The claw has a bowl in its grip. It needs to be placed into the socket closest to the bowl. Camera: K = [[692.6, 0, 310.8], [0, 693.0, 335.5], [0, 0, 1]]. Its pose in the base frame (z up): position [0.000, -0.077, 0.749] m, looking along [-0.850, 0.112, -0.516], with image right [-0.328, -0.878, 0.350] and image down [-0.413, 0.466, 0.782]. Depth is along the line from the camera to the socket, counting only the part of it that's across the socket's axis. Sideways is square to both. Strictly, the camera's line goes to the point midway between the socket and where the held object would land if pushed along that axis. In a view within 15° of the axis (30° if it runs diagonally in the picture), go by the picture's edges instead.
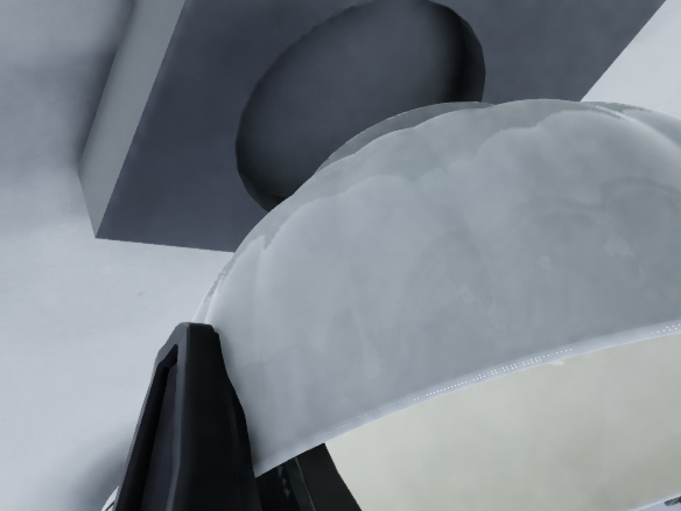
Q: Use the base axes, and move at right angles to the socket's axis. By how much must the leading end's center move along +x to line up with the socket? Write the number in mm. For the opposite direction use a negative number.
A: -16.2
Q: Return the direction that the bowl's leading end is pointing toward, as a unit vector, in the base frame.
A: [0.02, -0.18, -0.98]
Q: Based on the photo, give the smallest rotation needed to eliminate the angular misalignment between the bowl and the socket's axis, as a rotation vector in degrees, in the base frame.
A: [10, 1, 0]
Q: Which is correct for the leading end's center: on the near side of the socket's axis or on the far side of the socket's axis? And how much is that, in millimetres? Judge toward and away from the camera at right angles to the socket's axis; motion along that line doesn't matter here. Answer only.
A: Near side, 16.0 mm
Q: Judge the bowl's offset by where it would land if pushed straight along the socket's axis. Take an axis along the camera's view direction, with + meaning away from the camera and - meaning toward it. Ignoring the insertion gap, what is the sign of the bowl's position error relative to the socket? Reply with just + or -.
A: -
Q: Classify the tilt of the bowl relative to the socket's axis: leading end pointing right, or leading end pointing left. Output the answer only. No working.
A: Right
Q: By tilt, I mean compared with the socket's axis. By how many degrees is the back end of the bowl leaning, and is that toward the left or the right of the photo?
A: 10°, toward the left.
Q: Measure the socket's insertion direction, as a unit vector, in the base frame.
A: [0.00, 0.00, -1.00]
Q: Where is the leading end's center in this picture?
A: [420, 199]
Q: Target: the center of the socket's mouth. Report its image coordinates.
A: [363, 127]
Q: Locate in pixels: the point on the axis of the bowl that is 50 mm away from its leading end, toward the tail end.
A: [493, 410]
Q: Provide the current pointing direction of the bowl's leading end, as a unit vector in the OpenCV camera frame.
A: [-0.20, -0.86, 0.47]
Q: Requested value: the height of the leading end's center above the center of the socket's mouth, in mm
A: 42.1 mm
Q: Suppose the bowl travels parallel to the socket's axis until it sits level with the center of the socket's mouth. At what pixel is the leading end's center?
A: [346, 83]
